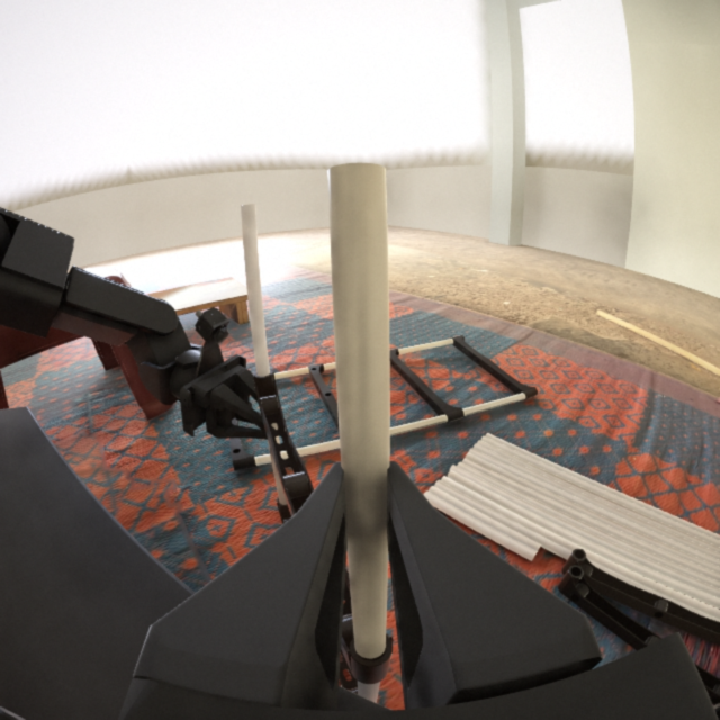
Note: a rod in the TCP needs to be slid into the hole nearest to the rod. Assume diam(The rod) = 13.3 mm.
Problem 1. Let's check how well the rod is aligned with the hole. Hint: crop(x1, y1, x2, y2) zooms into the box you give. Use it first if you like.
crop(340, 590, 460, 710)
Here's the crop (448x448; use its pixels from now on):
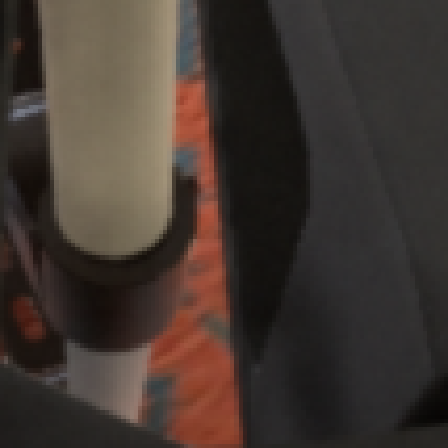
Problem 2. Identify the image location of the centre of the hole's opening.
[116, 216]
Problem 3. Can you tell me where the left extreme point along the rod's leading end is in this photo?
[56, 210]
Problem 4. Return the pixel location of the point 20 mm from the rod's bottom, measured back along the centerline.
[111, 128]
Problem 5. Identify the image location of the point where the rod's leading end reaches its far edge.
[115, 167]
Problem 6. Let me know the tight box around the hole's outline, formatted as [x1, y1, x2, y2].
[60, 169, 173, 265]
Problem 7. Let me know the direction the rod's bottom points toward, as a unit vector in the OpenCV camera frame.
[0.03, 0.96, 0.28]
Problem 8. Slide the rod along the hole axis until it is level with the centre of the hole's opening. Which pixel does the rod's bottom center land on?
[113, 216]
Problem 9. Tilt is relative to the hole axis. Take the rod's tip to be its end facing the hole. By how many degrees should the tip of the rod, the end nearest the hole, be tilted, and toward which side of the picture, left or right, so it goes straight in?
2° to the left
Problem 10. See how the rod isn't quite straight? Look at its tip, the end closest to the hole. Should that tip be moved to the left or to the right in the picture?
Left
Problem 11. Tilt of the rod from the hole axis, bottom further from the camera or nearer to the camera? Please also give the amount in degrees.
9° nearer
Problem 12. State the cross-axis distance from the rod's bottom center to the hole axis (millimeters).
0.4
